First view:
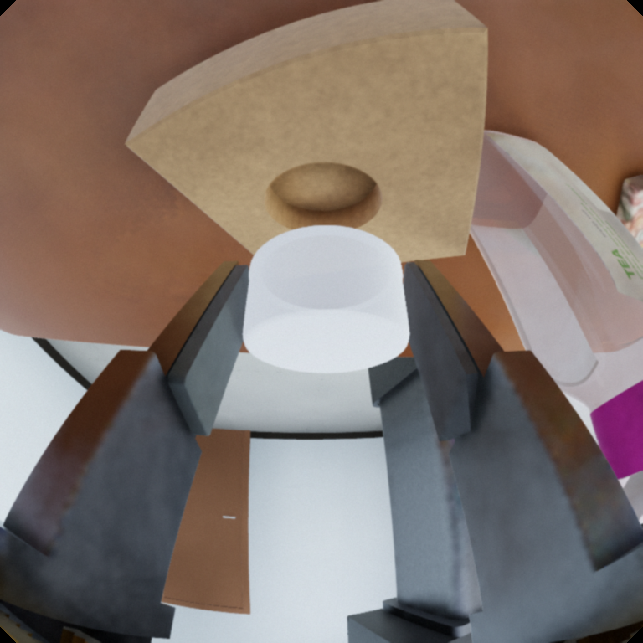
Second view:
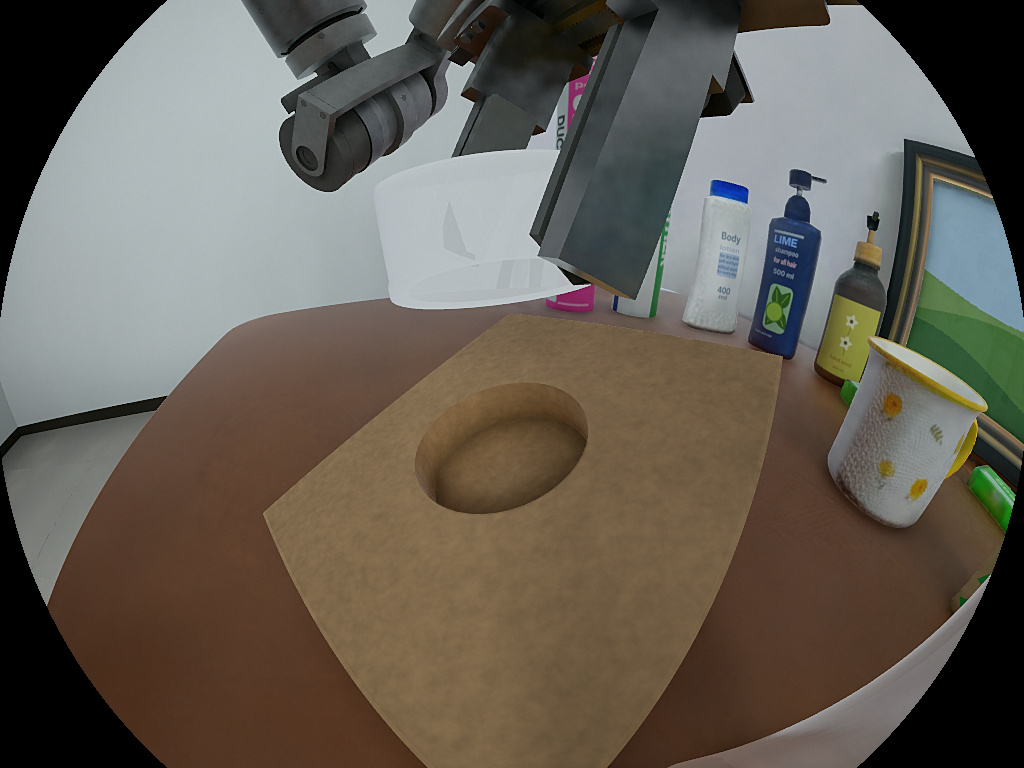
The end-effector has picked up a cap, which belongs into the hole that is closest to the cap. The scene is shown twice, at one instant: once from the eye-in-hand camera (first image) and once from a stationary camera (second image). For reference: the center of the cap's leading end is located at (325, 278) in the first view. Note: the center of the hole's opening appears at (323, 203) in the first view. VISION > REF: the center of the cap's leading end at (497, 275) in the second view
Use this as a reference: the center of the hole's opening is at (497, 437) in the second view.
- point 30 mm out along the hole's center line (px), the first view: (324, 281)
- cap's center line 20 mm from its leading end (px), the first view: (326, 349)
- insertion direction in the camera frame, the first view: [-0.01, -0.96, 0.28]
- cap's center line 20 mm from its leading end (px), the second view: (484, 169)
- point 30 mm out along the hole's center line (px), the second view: (450, 320)
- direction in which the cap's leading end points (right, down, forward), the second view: [0.11, 0.87, 0.48]
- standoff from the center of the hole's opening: 34.1 mm
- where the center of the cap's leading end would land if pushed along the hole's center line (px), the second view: (538, 412)
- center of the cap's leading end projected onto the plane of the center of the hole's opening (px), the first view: (323, 182)
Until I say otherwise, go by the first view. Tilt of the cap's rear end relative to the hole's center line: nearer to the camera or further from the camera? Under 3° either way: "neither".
nearer
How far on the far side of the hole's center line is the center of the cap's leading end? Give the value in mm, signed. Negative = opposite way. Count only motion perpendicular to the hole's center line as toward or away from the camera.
-11.5
